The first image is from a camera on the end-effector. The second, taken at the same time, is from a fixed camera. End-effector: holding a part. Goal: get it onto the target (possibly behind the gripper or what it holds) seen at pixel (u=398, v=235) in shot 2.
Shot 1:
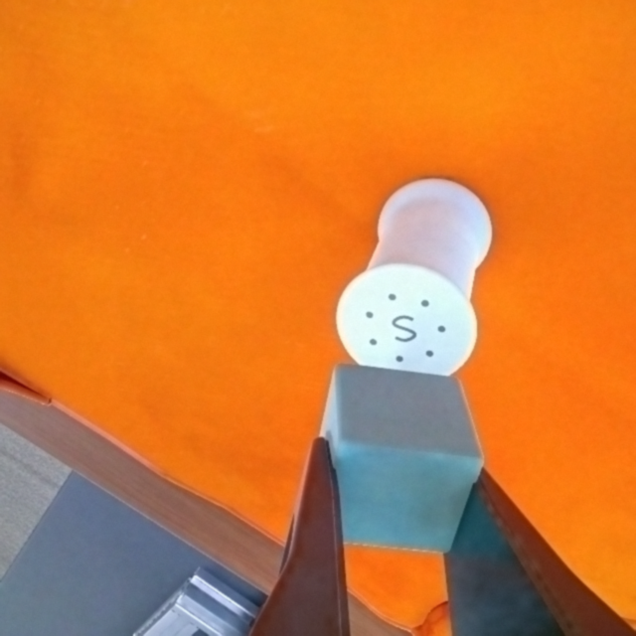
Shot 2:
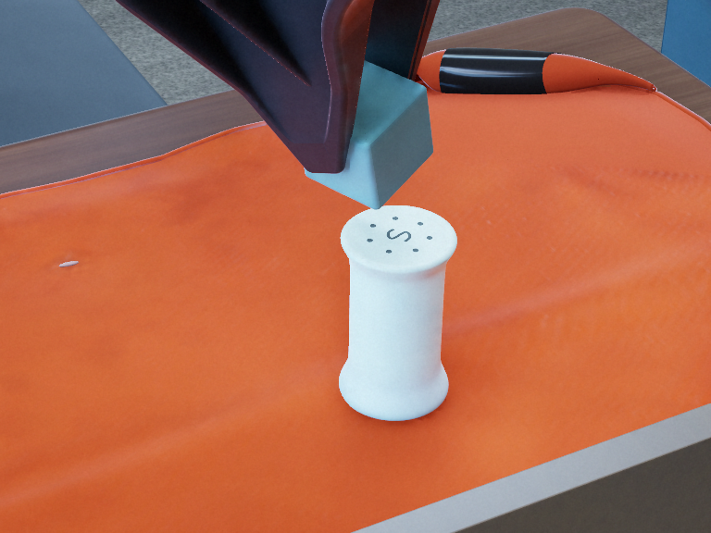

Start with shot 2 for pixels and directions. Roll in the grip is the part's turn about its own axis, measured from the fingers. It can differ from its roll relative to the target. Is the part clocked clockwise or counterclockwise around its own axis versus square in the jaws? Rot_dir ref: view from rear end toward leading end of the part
Clockwise
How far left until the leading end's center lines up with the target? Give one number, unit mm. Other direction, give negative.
-7.7
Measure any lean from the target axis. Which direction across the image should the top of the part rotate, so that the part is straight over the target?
Right
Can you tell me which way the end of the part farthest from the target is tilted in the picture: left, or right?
Left
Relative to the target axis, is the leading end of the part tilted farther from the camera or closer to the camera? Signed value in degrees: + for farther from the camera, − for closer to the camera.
+14
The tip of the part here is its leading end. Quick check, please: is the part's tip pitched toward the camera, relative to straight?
No
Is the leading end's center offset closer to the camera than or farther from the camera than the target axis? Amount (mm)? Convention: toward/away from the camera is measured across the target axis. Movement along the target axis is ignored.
Farther, 4.3 mm
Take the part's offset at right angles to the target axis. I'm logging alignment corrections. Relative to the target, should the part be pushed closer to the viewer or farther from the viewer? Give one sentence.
It should be pushed closer to the viewer.
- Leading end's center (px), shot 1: [385, 415]
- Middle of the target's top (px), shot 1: [404, 328]
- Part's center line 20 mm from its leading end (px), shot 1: [396, 490]
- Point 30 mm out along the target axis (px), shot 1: [376, 420]
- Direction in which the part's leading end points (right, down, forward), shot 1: [-0.02, -0.53, 0.85]
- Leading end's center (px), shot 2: [370, 165]
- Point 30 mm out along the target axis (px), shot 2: [402, 132]
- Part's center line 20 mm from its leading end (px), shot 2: [360, 106]
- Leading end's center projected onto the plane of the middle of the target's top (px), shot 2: [368, 224]
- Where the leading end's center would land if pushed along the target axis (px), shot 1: [400, 363]
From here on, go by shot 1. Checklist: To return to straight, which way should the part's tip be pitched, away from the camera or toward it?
The tip should be pitched 3° toward the camera.
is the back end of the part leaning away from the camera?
no
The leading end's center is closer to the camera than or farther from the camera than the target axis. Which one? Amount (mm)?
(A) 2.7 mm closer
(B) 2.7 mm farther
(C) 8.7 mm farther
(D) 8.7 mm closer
C
